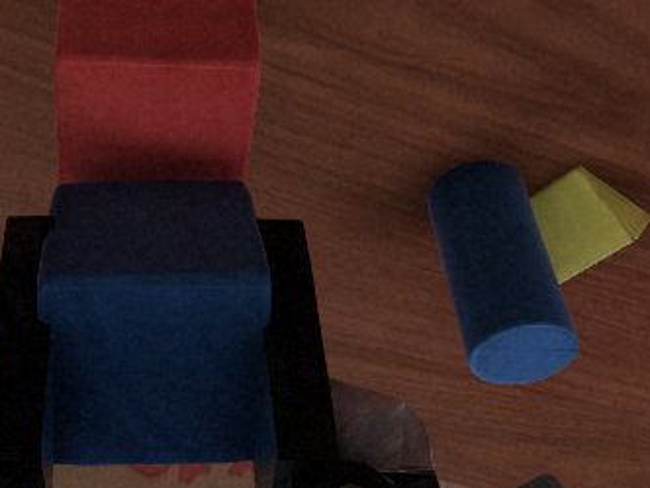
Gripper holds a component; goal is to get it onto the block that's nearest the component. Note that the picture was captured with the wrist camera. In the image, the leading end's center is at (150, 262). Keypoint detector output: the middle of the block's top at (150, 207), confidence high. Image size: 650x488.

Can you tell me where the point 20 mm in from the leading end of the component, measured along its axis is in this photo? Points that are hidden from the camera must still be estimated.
(152, 332)
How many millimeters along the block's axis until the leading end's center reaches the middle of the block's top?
8 mm
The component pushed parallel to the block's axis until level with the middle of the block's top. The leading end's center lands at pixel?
(151, 225)
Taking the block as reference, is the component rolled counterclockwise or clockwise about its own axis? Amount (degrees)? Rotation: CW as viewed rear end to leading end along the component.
2 deg counterclockwise
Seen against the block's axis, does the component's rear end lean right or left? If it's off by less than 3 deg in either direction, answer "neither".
neither
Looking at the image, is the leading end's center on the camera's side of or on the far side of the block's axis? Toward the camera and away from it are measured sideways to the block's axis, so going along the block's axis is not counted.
far side
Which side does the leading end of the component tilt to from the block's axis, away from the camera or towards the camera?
away
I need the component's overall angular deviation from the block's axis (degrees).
22
